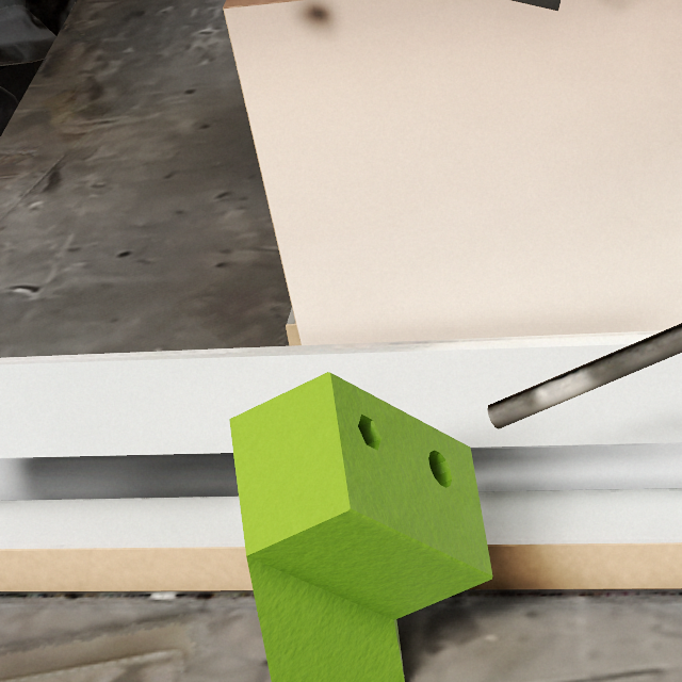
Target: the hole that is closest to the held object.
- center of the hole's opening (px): (440, 468)
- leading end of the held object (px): (494, 416)
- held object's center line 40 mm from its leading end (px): (629, 360)
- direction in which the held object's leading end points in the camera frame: [-0.81, 0.37, 0.45]
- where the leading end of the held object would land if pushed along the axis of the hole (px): (427, 446)
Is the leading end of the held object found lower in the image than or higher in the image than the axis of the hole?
higher
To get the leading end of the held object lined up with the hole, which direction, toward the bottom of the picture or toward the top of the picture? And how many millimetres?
down, 6.5 mm
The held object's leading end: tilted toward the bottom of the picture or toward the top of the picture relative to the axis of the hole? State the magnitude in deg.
up, 1°
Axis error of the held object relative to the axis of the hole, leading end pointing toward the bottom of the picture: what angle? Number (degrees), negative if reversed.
-1
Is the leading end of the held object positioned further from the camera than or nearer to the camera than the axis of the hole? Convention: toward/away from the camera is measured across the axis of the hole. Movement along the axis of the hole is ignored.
nearer
